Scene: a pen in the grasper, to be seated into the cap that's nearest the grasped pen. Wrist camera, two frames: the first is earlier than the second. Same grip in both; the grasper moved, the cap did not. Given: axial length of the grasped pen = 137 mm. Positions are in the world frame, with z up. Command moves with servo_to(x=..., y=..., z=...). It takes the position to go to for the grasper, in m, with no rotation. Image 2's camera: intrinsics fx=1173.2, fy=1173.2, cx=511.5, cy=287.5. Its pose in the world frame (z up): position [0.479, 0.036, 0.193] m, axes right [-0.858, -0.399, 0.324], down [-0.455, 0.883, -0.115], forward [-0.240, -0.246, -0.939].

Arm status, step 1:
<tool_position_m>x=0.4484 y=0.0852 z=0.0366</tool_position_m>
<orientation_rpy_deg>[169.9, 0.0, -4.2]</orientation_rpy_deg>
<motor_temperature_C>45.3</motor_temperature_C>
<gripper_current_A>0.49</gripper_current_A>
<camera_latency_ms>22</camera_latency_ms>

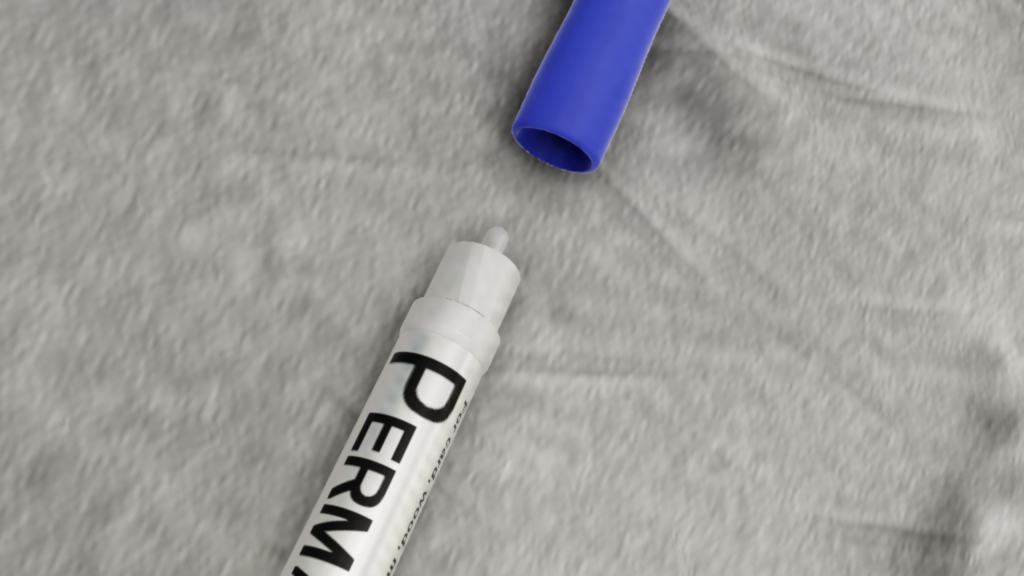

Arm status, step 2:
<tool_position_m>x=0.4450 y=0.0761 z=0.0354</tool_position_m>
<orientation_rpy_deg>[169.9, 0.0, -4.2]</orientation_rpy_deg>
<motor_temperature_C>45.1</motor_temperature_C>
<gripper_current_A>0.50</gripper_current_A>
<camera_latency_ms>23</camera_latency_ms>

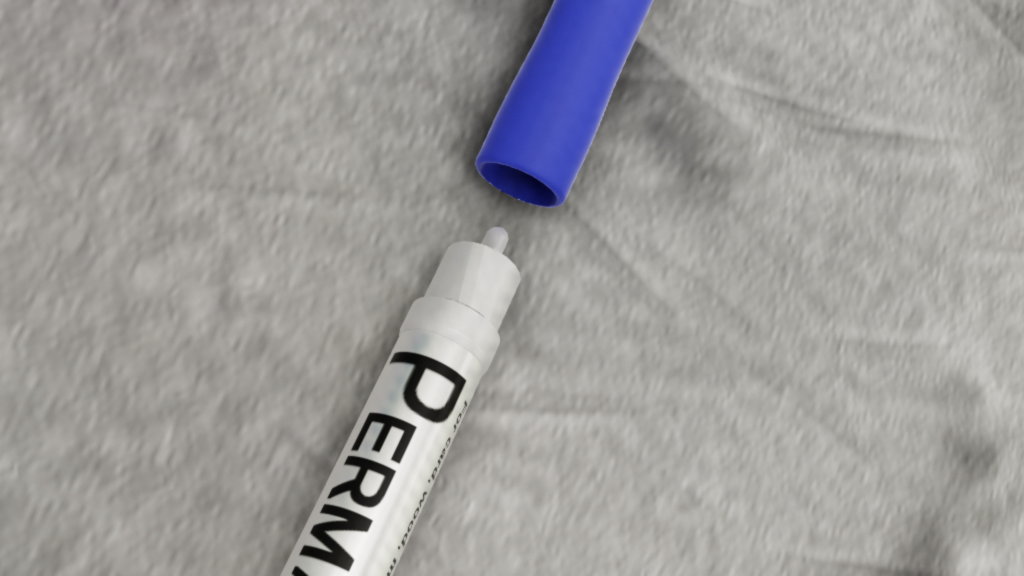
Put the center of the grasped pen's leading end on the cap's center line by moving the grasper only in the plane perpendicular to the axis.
servo_to(x=0.4449, y=0.0761, z=0.0326)

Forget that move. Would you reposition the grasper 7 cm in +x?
servo_to(x=0.5150, y=0.0761, z=0.0354)

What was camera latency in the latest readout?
23 ms

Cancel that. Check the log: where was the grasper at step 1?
x=0.4484 y=0.0852 z=0.0366

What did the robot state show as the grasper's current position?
x=0.4450 y=0.0761 z=0.0354
